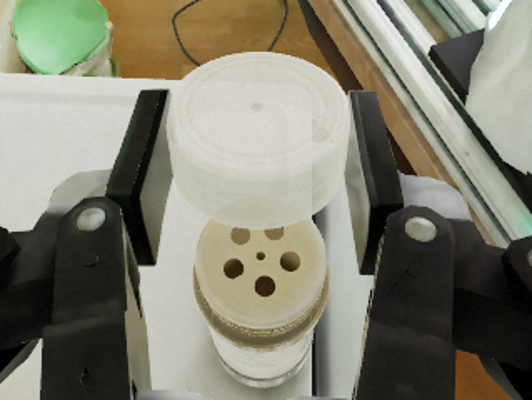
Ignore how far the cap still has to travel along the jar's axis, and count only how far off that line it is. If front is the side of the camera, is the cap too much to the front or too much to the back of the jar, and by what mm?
Too much to the back, 12.0 mm.
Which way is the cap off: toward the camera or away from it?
Away from the camera, 12.0 mm.
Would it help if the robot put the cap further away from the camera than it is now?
No
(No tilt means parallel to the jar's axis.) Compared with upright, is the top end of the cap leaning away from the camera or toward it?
away
